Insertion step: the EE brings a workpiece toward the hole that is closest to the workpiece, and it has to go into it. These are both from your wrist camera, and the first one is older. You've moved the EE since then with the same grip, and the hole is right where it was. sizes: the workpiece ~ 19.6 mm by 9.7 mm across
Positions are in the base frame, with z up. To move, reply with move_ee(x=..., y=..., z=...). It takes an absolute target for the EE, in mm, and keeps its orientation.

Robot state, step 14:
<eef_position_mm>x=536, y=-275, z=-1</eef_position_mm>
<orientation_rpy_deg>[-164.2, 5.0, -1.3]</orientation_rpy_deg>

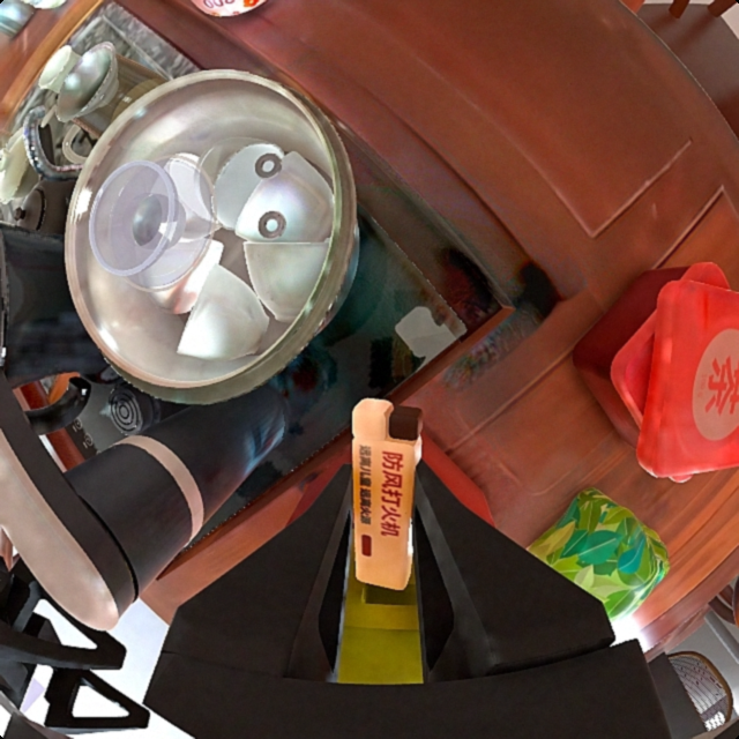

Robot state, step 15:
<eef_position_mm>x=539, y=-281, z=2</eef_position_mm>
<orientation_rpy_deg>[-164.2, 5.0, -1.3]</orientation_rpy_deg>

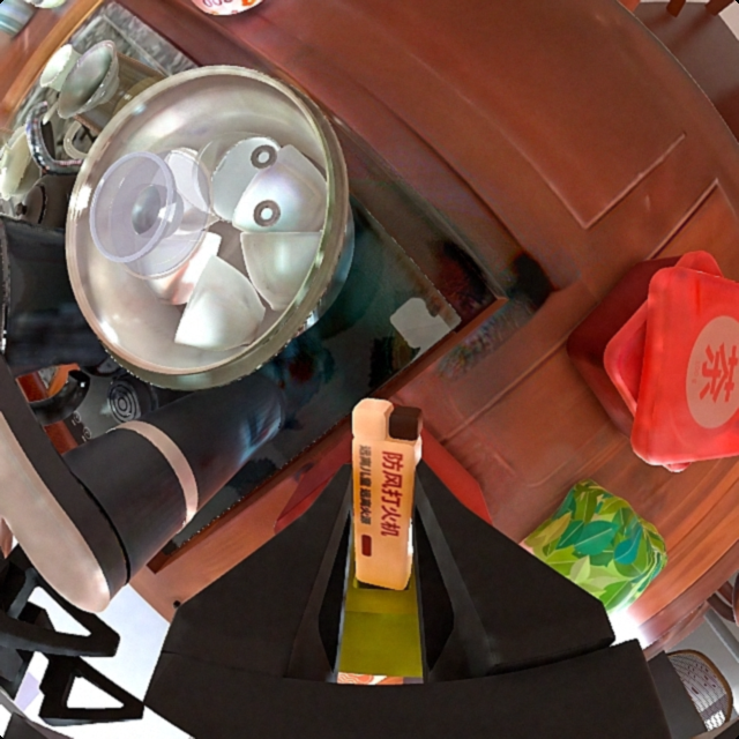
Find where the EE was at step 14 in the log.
x=536, y=-275, z=-1
